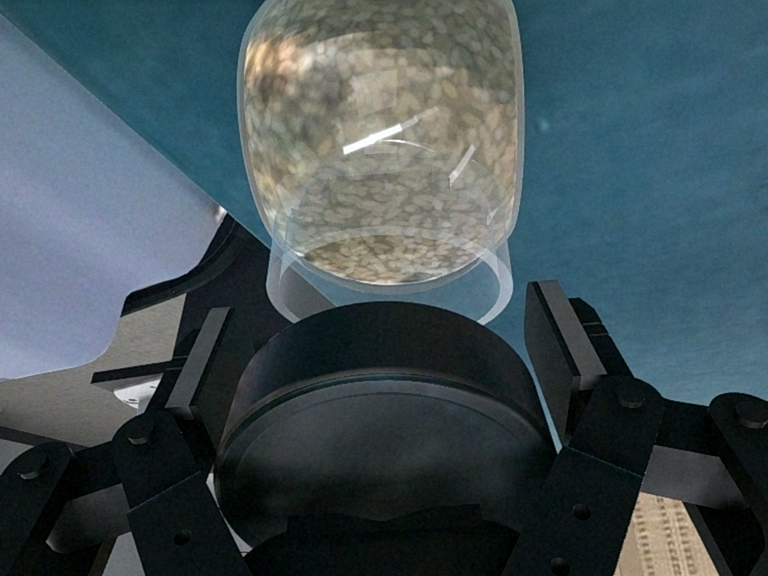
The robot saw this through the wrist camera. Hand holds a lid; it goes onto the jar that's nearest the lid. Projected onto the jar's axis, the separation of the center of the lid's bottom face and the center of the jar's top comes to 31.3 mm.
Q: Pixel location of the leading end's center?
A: (386, 422)
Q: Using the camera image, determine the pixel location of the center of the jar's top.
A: (389, 297)
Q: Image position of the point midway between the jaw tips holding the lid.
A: (384, 314)
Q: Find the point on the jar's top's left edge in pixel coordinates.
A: (267, 297)
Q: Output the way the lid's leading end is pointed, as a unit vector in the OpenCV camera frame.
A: [0.00, -0.55, 0.84]
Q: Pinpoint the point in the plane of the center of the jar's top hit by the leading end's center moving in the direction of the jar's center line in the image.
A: (387, 296)
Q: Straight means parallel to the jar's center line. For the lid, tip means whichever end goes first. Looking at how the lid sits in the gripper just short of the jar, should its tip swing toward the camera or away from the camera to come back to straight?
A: Its tip should swing 27° toward the camera.
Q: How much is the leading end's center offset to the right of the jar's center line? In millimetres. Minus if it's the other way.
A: -1
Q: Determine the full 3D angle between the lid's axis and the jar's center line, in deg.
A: 27
